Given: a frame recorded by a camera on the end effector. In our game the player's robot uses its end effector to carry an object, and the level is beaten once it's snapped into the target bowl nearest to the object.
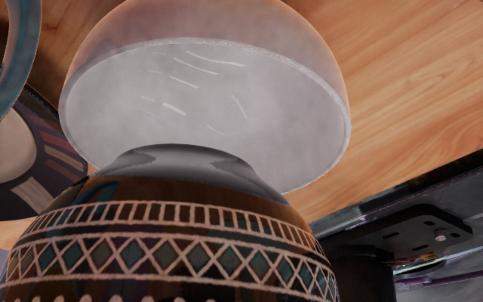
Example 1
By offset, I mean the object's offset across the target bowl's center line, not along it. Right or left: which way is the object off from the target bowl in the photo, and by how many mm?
Left, 6.7 mm

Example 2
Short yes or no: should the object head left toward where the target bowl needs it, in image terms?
No

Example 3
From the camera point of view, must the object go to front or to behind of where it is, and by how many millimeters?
To behind, 9.5 mm

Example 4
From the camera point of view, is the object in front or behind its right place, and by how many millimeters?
In front, 9.5 mm

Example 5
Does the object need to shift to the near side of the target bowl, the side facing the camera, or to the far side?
far

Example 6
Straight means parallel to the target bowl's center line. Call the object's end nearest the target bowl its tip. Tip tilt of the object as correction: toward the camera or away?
As correction, the tip should be tilted 6.3° away from the camera.
